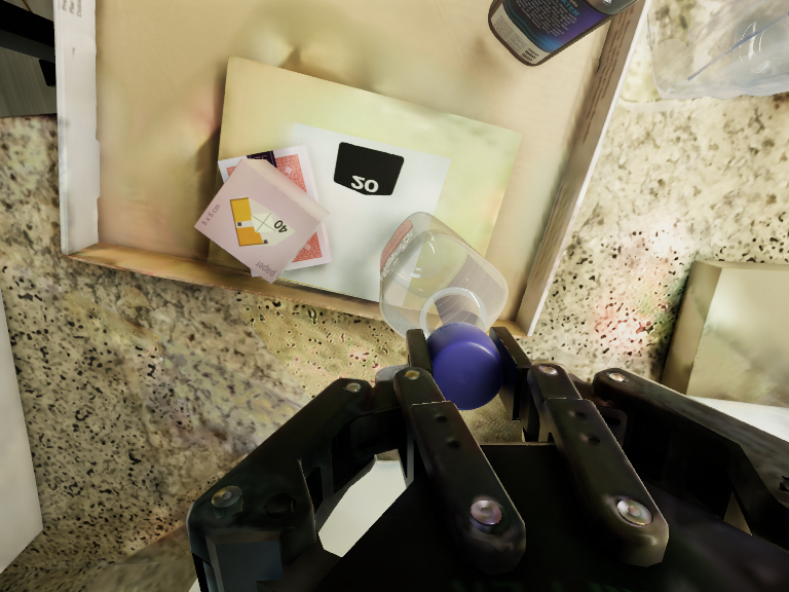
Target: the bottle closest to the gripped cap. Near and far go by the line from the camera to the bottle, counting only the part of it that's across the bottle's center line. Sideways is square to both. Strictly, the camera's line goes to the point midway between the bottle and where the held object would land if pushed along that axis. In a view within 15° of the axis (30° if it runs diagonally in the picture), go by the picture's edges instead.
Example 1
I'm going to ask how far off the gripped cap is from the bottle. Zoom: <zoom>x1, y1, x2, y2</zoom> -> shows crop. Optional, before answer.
<zoom>380, 290, 500, 410</zoom>
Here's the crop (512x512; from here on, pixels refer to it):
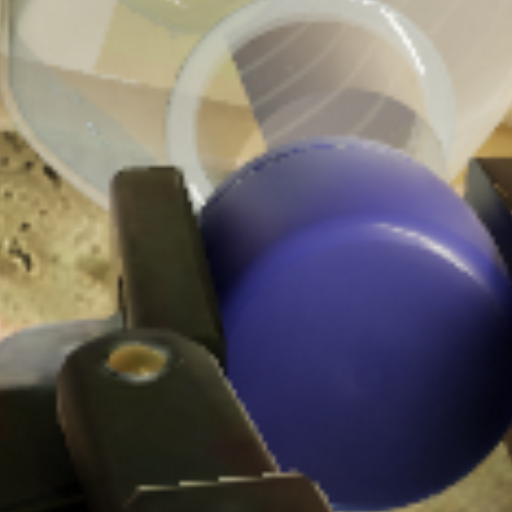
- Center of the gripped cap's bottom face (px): (325, 272)
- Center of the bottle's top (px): (340, 192)
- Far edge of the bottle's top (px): (379, 284)
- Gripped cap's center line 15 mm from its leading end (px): (353, 340)
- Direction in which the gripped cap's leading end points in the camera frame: [-0.01, -0.27, 0.96]
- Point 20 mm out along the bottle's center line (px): (380, 279)
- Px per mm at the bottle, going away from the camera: 8.8
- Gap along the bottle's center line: 11.2 mm
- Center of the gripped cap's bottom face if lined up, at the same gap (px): (361, 239)
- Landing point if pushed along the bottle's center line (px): (306, 224)
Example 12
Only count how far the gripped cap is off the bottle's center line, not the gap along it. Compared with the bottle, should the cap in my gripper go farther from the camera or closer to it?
It should go closer to the camera.
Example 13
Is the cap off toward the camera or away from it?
away
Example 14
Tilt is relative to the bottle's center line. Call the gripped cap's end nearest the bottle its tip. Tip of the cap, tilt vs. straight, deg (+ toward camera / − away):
-2.4°
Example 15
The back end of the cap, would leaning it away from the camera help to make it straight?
Yes
